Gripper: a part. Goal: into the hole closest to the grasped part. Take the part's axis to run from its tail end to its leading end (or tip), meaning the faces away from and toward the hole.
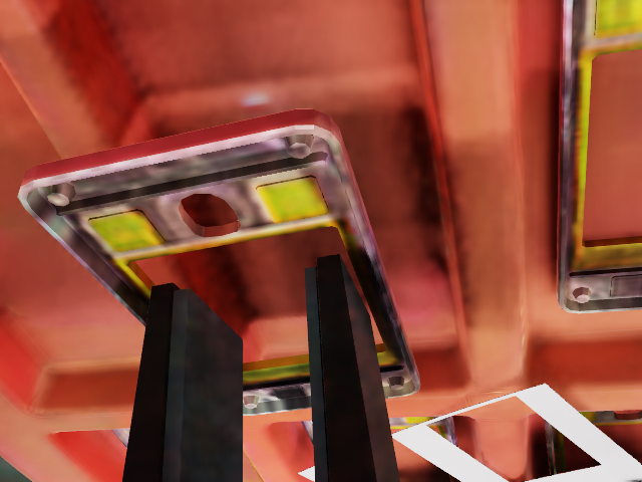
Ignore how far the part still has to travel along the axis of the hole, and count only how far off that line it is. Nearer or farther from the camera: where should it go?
nearer
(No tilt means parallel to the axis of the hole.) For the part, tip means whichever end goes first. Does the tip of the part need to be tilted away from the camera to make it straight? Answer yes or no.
yes
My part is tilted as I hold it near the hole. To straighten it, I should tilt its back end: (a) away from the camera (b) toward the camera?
b
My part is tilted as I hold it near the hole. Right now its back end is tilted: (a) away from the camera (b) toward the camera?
a
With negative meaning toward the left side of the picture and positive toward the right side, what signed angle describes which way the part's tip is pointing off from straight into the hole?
-9.2°
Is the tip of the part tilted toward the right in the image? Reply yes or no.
no
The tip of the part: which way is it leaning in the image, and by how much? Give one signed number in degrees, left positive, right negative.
9.2°
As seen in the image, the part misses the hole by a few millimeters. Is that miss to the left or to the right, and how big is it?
To the left, 3.8 mm
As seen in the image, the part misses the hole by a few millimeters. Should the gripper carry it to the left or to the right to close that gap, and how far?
To the right, 3.8 mm
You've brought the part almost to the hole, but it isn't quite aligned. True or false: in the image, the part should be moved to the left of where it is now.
False
